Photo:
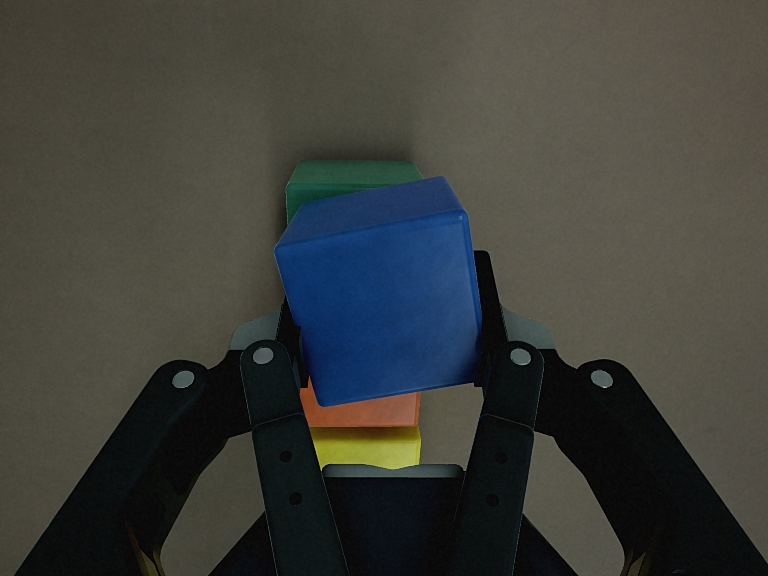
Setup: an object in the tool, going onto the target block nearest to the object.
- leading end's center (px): (386, 257)
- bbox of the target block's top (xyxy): [284, 184, 431, 316]
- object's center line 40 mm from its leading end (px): (386, 303)
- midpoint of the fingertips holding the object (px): (390, 265)
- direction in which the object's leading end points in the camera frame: [0.00, -0.38, 0.92]
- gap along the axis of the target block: 0.4 cm
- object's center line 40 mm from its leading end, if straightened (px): (395, 306)
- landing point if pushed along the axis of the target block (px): (385, 253)
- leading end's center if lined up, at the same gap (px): (358, 258)

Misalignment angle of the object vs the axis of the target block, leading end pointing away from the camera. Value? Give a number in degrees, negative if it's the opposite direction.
2

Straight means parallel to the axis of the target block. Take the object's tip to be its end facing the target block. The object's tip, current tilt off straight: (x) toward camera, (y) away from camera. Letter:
y

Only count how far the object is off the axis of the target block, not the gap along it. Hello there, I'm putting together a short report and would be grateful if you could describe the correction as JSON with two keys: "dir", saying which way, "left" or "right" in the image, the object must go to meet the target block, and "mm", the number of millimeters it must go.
{"dir": "left", "mm": 10}

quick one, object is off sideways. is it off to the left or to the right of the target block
to the right

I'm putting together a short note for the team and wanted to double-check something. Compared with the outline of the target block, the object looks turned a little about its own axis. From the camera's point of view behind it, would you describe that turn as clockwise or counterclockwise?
Counterclockwise

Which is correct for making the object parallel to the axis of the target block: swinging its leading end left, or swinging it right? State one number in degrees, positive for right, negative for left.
-3

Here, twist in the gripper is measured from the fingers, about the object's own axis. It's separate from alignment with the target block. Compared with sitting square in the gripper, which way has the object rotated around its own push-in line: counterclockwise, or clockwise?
It has rotated counterclockwise, by 11 degrees.

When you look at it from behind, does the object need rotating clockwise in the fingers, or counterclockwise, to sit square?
clockwise
